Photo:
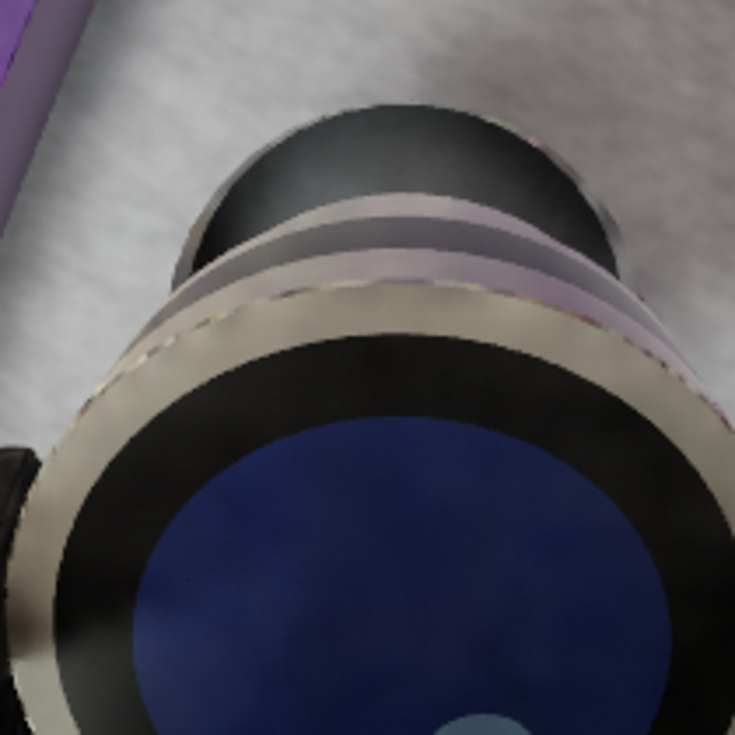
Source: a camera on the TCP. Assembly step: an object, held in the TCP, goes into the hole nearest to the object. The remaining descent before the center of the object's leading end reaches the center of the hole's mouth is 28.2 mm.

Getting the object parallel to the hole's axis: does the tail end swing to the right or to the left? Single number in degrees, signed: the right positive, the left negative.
1
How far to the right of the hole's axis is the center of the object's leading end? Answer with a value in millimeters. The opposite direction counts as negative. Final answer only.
-0.2
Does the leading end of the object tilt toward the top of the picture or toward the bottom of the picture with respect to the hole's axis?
up
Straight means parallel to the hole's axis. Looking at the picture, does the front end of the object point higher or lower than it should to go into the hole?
higher
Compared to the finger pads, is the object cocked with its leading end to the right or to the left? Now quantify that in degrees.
0°
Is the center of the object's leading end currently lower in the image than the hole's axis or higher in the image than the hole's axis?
lower
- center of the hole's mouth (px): [405, 341]
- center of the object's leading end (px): [405, 433]
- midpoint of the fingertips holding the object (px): [401, 504]
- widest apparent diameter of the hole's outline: 481 px
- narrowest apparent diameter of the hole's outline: 464 px
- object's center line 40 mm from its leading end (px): [402, 620]
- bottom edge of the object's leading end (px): [406, 647]
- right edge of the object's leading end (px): [651, 429]
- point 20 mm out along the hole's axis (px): [406, 369]
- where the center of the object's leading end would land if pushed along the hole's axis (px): [403, 383]
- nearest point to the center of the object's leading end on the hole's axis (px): [407, 383]
